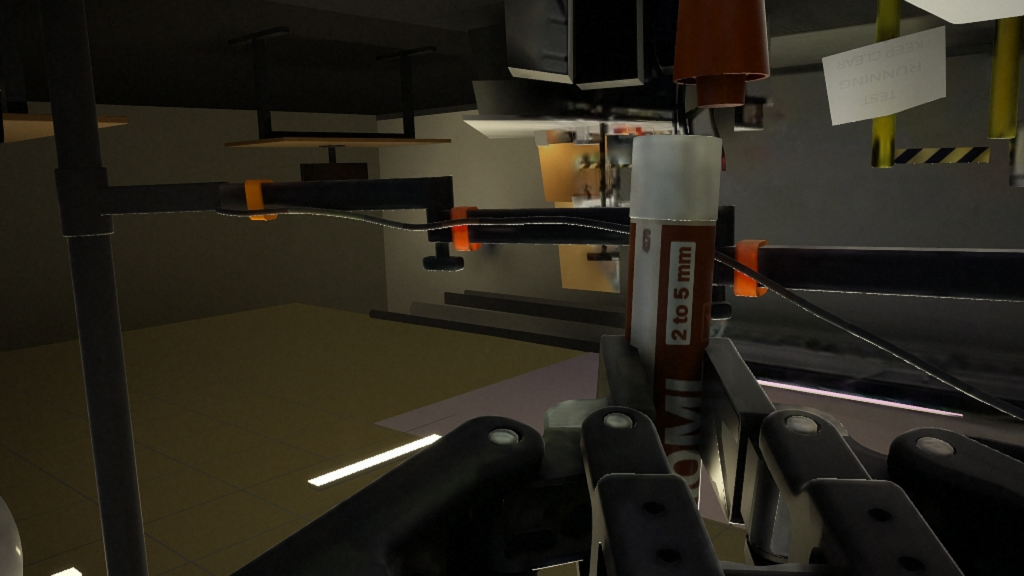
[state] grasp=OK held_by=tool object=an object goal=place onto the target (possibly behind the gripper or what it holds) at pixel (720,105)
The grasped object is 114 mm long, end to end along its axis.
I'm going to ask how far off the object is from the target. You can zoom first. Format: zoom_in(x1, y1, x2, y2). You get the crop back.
zoom_in(520, 40, 760, 280)
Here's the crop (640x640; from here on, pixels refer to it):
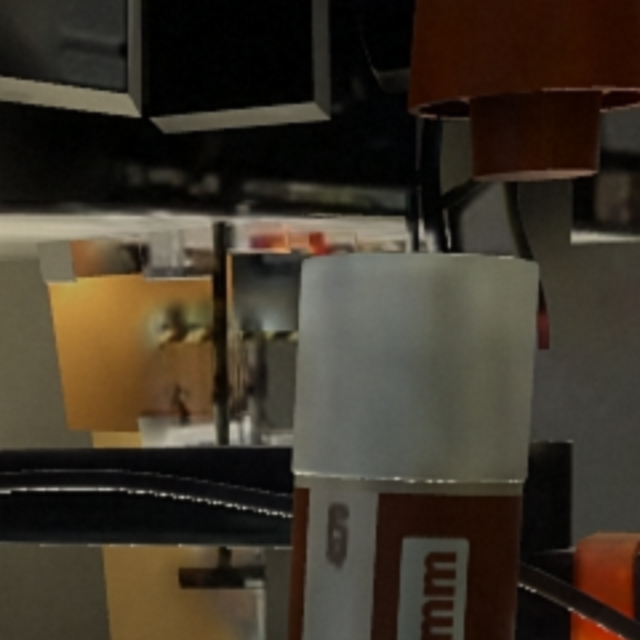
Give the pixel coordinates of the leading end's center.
(419, 261)
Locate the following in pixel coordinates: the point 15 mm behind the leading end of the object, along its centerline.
(408, 457)
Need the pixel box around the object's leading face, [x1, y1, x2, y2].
[301, 251, 539, 269]
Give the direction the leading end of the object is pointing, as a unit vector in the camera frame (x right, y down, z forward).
[0.03, -0.99, -0.12]
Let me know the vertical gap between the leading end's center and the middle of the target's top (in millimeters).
6
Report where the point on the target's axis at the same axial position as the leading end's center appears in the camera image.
(534, 255)
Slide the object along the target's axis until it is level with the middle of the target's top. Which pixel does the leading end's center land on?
(419, 182)
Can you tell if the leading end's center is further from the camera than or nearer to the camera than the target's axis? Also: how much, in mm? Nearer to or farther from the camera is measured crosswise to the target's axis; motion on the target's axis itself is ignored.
Hard to tell from this view: probably between 7 mm nearer and 4 mm further. A closer look or another angle would help.
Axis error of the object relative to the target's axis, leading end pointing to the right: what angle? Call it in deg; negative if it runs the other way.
3.3
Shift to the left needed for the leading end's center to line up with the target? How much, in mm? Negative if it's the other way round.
-8
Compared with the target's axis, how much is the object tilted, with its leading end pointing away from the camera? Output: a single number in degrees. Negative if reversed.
2.2
